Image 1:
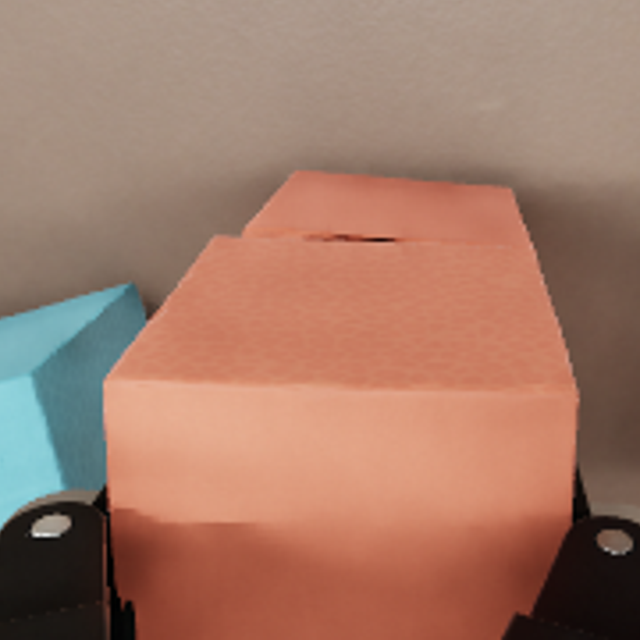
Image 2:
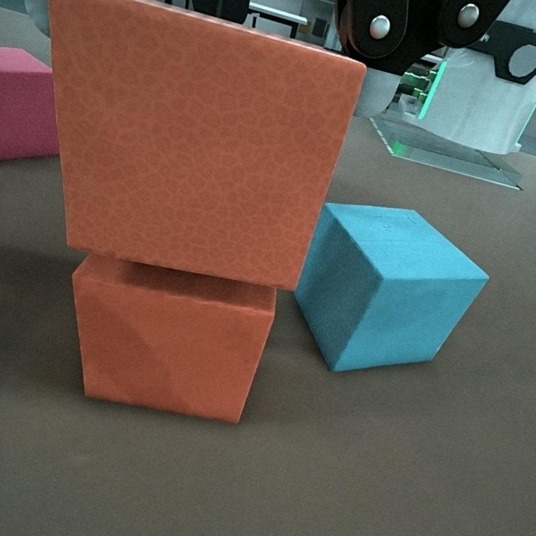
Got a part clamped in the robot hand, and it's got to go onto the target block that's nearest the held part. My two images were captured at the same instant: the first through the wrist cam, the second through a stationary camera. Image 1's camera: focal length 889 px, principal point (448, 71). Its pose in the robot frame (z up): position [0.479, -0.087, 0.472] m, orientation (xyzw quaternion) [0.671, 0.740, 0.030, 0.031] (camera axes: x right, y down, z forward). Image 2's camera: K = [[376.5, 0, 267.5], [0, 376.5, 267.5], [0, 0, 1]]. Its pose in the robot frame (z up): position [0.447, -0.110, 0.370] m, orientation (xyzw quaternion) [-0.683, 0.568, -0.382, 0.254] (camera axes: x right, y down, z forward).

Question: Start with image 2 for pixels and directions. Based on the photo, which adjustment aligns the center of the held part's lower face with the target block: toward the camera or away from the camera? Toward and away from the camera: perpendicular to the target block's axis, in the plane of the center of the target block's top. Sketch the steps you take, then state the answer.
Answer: Image 2: leading end at (198, 223), target block at (199, 239)
Image 1: leading end at (373, 383), target block at (374, 387)
Let g be the gap along the axis, d the offset away from image 2's camera, and s the offset to the right in image 2
s ≈ -0.9 mm
In image 2 it looks 5.1 mm out along the axis: 0.83 g + 0.55 d = 5.1
In image 1 it looks -0.6 mm out along the axis: 0.42 g + 0.88 d + 0.21 s = -0.6
Solving: g = 9.4 mm, d = -5.0 mm
Answer: Away
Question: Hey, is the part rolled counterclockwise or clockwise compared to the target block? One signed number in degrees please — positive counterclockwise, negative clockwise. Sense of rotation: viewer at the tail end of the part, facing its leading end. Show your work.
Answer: Across its leading end, its midline runs from (103, 205) to (287, 241)
Matched to the target block, that would run from (105, 202) to (288, 244)
So it's rolled about 5° counterclockwise
Answer: 5
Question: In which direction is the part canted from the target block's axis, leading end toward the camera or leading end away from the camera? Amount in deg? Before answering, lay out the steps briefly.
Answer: Leading end at (198, 223)
50 mm back along its center line: (223, 57)
If it were straight, that would be at (223, 59)
The difference has a component of 1.9 px away from the camera
At about 0.64 px/mm, that's 1.9 / 0.64 = 3.0 mm
Its tail end leans asin(3.0 / 50) = 3° that way, so its leading end points toward the camera
Answer: 3° toward
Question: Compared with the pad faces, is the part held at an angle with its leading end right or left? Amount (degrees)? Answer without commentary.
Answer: 0°
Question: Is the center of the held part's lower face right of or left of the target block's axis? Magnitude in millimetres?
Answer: 0.9 mm left
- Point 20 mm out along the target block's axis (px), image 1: (364, 434)
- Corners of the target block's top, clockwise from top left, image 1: (241, 223), (534, 251), (503, 545), (218, 518)
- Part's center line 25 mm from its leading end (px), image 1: (361, 456)
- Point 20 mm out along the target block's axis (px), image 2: (206, 189)
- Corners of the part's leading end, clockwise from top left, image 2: (129, 173), (282, 205), (295, 293), (63, 252)
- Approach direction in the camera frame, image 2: [-0.23, 0.78, 0.58]
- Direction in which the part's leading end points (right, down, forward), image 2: [-0.23, 0.82, 0.53]
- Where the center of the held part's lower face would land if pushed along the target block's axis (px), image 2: (195, 246)
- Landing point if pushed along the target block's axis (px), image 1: (377, 364)
